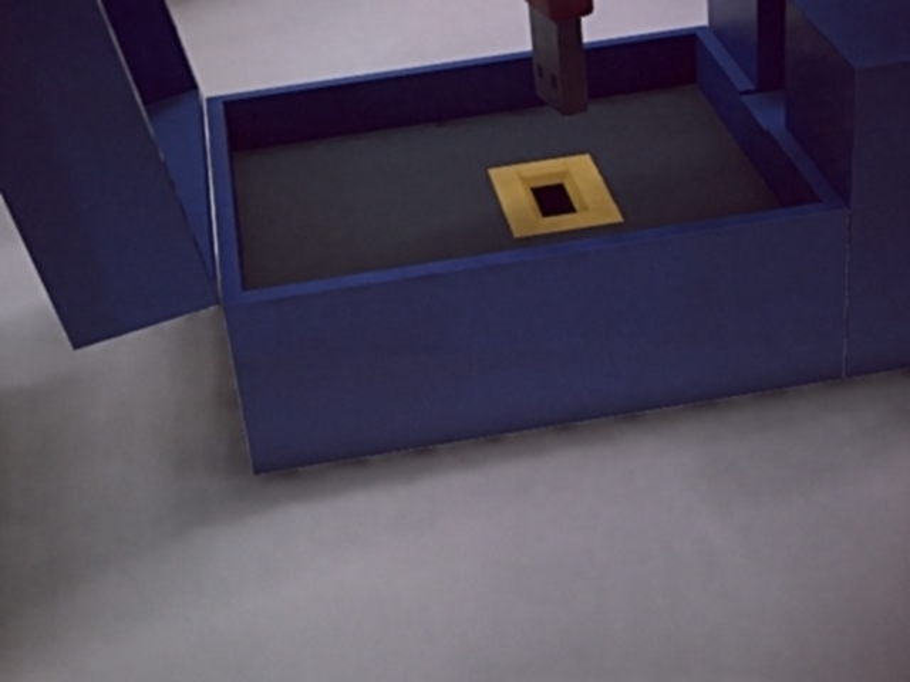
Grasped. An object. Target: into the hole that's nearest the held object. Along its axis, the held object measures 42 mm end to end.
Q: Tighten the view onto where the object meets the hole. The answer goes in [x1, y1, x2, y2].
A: [410, 0, 710, 300]
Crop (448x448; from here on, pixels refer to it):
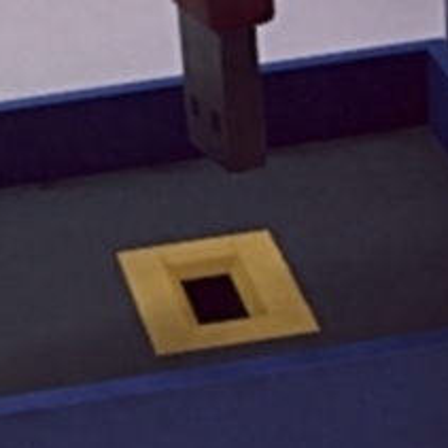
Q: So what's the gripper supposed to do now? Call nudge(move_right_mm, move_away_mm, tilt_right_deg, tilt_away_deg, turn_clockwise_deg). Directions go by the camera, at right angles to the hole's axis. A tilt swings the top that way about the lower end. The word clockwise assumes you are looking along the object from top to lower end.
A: nudge(-2.4, -0.5, 1, -1, 12)
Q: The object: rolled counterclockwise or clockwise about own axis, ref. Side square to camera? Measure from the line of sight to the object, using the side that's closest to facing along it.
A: counterclockwise
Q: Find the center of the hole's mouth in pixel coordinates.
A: [214, 289]
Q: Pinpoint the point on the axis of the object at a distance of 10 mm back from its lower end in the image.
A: [220, 67]
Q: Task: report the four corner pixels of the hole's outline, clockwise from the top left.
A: [168, 266], [235, 256], [263, 313], [193, 324]
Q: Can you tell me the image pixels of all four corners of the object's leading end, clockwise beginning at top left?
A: [188, 141], [225, 132], [268, 167], [230, 177]
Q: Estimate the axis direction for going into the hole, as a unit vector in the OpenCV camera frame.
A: [0.09, 0.85, 0.52]
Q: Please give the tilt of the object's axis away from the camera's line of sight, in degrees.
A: 67°
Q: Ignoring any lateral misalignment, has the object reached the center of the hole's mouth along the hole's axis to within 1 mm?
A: no
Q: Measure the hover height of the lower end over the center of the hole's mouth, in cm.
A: 1.58 cm
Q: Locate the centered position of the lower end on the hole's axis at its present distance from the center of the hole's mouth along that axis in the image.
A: [205, 158]
